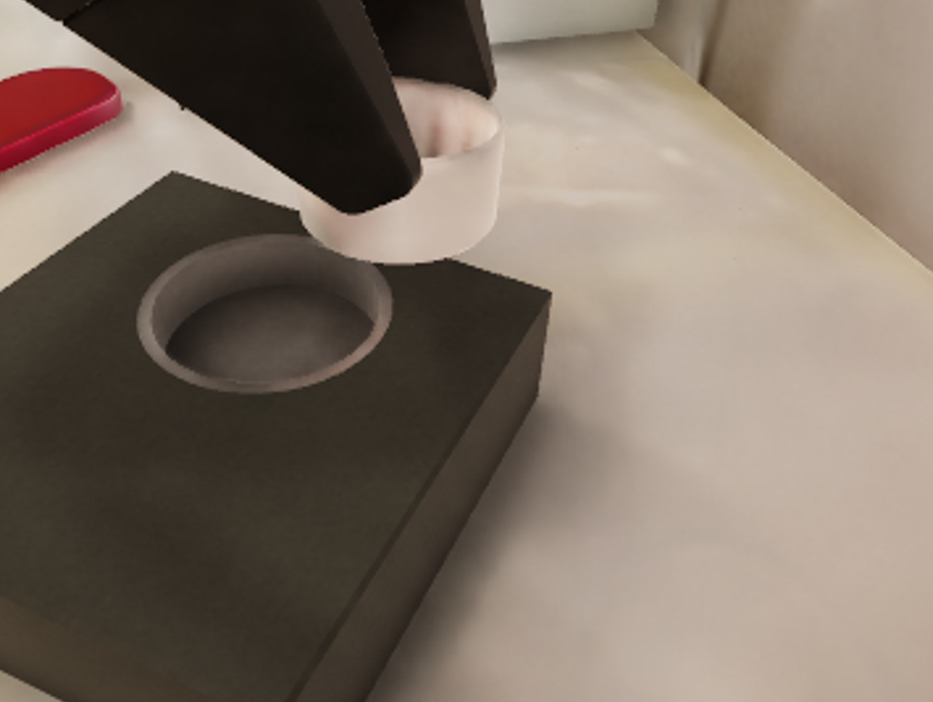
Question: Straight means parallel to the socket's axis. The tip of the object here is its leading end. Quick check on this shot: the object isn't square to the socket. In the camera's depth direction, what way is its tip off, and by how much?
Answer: Toward the camera, 5°
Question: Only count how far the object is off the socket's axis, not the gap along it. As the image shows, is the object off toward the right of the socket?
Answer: Yes
